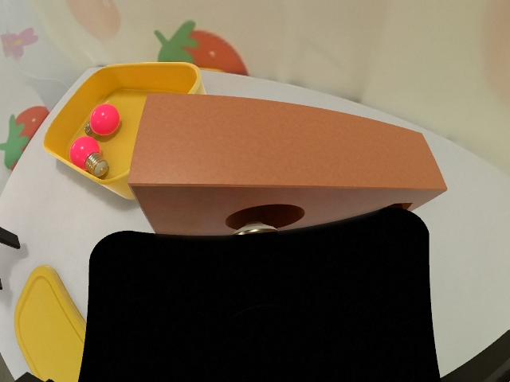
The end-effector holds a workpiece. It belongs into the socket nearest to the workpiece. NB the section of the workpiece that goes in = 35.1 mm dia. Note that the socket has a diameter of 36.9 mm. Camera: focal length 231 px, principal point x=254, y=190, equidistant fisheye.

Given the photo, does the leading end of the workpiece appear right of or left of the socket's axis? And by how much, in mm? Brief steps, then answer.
Leading end at x=253, y=222, socket at x=265, y=219
Gap along the axis ≈ 1.1 mm
Pushed straight in, it lands at x=253, y=219
Its miss has a component of 11.9 px left
Scale that way ≈ 2.2 px/mm
Offset = 11.9 / 2.2 = 5.4 mm
Answer: 5.4 mm left
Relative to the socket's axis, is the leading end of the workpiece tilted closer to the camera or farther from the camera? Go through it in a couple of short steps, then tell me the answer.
Leading end at x=253, y=222
10 mm back along its center line: x=256, y=243
If it were straight, that would be at x=255, y=243
The difference has a component of 0.2 px farther from the camera
At about 0.48 px/mm, that's 0.2 / 0.48 = 0.4 mm
Its tail end leans asin(0.4 / 10) = 2° that way, so its leading end points closer to the camera
Answer: closer
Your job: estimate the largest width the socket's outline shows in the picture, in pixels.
80
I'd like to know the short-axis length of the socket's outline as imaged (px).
25
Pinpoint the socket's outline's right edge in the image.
x=304, y=214
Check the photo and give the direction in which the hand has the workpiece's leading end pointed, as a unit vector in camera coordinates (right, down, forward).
[-0.11, -0.92, 0.38]
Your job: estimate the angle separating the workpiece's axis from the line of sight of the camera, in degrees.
75
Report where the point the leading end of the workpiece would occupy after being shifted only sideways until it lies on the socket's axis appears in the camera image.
x=265, y=222
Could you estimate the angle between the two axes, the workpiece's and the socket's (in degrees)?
3
